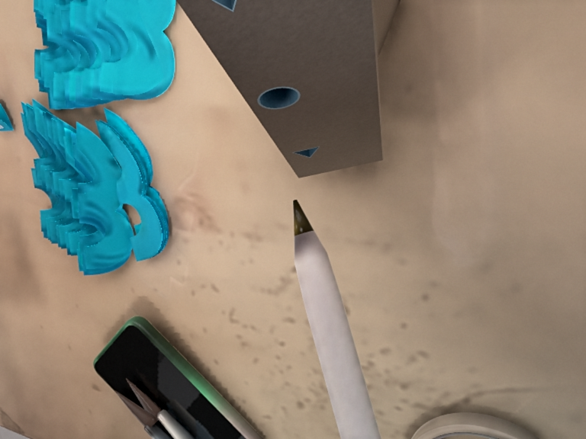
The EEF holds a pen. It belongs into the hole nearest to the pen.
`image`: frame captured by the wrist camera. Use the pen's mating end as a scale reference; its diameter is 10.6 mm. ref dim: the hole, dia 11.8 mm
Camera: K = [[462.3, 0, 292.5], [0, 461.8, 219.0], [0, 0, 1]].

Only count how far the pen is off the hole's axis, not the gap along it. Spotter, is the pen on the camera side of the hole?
No

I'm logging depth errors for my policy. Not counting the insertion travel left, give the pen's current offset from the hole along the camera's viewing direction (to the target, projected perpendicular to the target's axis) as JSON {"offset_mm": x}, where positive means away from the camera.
{"offset_mm": 1.6}

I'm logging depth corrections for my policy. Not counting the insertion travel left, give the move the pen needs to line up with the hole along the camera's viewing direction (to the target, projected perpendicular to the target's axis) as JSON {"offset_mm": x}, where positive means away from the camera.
{"offset_mm": -1.6}

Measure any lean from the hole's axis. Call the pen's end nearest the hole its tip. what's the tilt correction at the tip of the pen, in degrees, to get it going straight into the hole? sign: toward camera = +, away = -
-9°

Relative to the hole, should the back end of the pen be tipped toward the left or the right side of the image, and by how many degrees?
Toward the left side, 6 degrees
